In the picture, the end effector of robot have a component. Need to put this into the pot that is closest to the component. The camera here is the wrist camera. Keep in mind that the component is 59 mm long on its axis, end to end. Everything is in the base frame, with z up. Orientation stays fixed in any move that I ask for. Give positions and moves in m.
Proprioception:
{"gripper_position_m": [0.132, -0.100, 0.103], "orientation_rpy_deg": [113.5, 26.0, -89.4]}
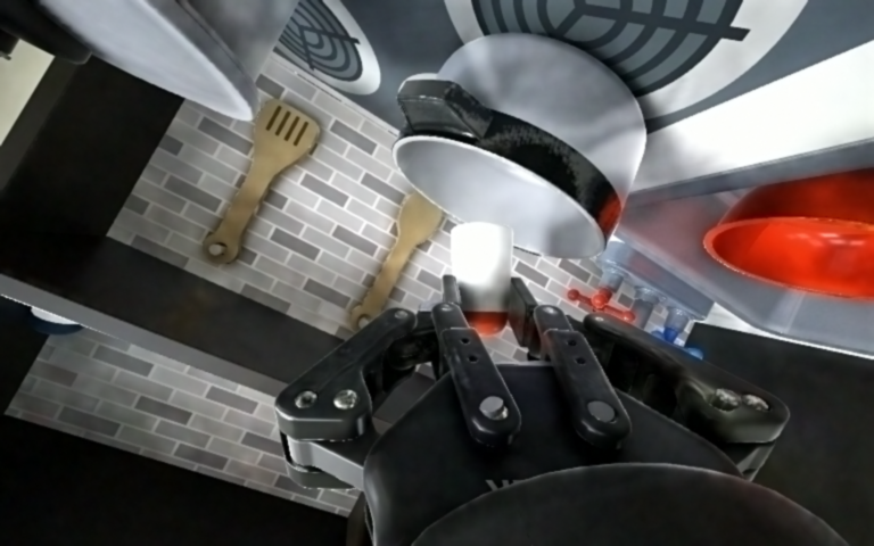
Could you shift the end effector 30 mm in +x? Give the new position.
[0.162, -0.100, 0.103]
